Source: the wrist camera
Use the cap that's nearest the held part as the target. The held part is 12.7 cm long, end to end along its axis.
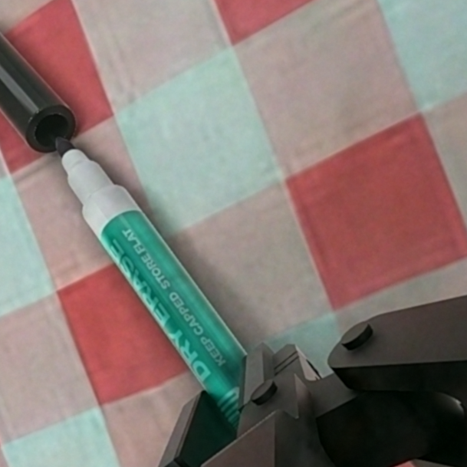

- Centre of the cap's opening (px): (52, 130)
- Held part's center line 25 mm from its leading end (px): (102, 200)
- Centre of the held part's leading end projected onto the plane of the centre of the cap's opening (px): (54, 134)
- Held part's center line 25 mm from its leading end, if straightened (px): (110, 199)

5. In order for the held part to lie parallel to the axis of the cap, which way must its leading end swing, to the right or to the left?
Left

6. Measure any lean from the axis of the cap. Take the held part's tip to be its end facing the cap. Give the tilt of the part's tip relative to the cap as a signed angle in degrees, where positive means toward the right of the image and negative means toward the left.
+4°

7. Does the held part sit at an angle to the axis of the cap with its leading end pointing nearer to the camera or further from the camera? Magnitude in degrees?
4° further

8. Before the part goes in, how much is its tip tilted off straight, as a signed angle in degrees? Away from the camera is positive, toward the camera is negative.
+4°

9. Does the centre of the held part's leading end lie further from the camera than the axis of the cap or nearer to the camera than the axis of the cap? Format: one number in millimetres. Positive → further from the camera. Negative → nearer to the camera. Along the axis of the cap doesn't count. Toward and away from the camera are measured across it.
1.7

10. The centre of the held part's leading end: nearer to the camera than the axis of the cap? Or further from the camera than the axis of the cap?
Further
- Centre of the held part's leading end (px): (58, 138)
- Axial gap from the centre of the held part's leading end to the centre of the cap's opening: 1.7 mm
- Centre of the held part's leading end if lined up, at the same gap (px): (55, 134)
